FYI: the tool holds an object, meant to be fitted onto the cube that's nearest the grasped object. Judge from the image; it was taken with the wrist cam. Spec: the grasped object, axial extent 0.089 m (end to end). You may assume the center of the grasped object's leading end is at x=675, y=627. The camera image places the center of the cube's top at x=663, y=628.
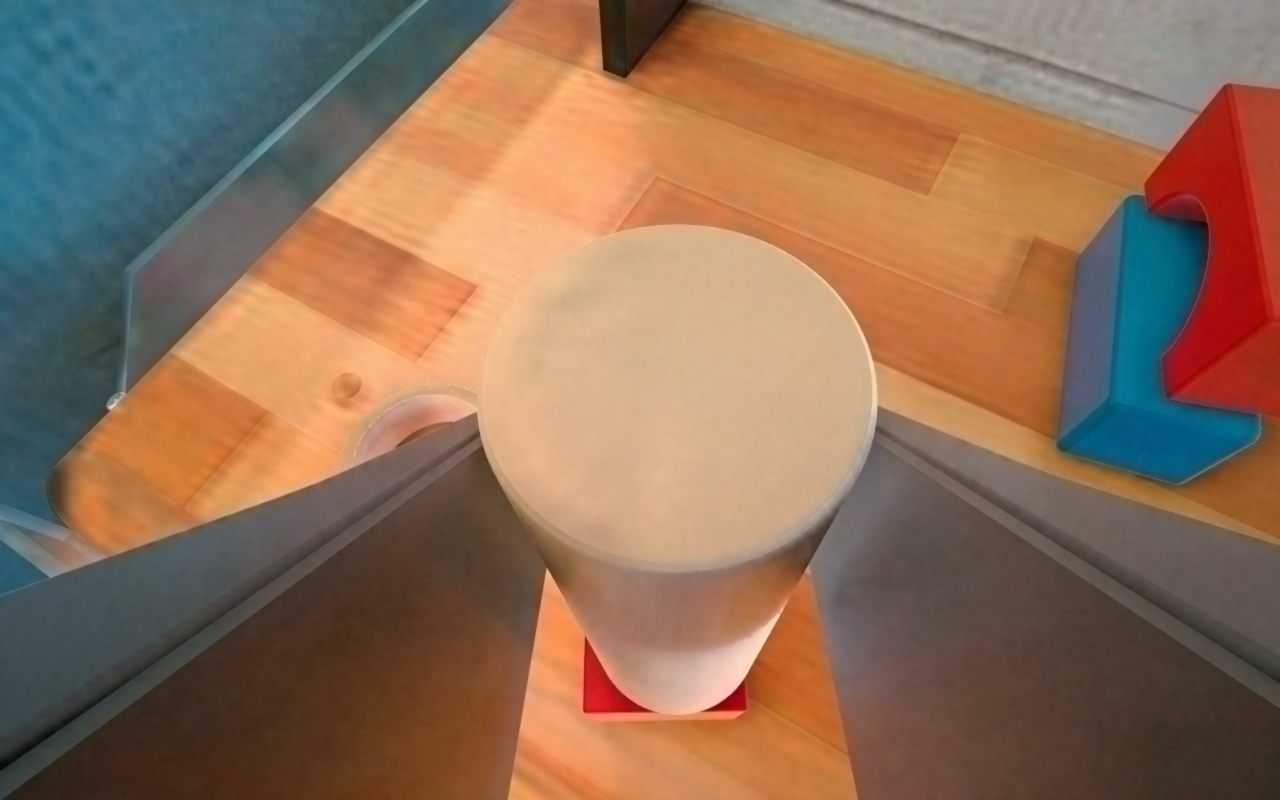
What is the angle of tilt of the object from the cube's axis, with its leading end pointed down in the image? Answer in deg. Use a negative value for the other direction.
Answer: 2
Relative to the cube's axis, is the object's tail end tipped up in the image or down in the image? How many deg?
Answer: up, 2°
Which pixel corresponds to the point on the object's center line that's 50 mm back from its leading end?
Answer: x=675, y=541
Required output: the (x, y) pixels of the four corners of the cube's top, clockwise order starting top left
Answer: x=585, y=553, x=737, y=550, x=749, y=711, x=581, y=714
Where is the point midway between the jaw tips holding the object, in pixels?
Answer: x=663, y=419
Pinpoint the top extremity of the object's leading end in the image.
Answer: x=674, y=549
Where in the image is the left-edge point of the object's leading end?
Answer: x=595, y=628
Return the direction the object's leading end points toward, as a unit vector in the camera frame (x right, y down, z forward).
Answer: [0.04, 0.48, 0.88]
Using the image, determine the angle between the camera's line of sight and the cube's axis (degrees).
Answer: 10°
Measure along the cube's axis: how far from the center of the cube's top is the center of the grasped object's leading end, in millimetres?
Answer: Hard to tell when looking along the axis: probably 0 to 9 mm. A side view would settle it.
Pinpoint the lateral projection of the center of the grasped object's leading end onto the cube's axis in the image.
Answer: x=662, y=626
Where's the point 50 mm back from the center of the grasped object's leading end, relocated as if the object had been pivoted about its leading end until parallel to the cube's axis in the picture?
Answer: x=676, y=553
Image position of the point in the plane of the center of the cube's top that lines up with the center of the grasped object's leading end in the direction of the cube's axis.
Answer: x=675, y=629
